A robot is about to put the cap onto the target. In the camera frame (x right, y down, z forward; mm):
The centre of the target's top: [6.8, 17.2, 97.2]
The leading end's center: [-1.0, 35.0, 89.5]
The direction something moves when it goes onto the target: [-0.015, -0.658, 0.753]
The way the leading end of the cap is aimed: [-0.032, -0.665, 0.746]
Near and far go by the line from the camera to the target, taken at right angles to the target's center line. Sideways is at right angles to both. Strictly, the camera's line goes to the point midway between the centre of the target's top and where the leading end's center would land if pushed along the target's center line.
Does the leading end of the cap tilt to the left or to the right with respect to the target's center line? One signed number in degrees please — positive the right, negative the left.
-1

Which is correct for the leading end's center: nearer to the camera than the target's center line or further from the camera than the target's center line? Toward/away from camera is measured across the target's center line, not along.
further

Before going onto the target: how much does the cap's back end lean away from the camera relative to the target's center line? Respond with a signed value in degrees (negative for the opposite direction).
+1

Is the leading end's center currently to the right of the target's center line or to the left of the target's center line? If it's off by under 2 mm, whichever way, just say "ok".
left
